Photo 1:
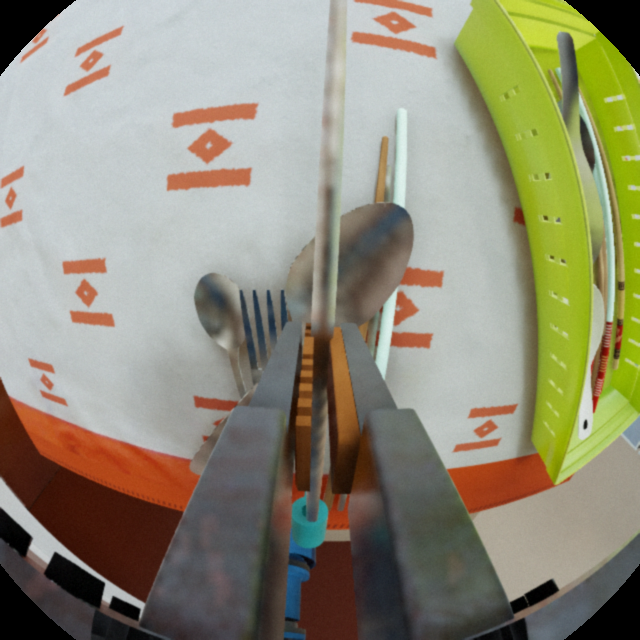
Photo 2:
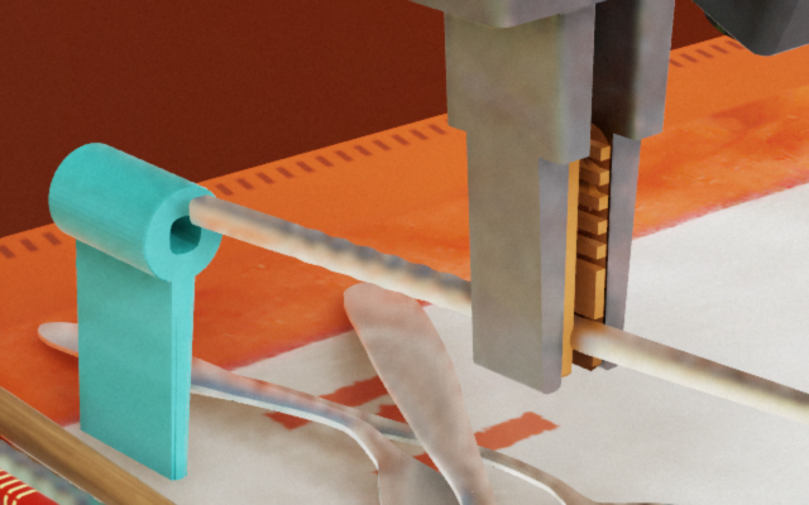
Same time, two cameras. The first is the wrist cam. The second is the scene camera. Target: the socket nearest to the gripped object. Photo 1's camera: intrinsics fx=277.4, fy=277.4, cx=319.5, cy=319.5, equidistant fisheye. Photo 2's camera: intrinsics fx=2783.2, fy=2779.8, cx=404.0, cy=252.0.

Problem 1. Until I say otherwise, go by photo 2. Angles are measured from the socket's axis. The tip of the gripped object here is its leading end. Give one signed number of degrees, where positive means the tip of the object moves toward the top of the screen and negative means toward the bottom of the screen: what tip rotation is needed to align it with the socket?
4
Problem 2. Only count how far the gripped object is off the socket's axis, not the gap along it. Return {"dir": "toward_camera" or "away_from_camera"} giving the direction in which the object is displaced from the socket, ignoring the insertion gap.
{"dir": "toward_camera"}
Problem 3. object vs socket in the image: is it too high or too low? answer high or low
high
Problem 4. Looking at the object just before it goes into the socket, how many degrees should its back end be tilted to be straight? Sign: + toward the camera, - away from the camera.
-3°
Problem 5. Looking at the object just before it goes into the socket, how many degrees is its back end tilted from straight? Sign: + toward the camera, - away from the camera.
+3°
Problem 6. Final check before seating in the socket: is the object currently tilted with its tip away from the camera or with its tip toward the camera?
It is tilted with its tip 3° away from the camera.
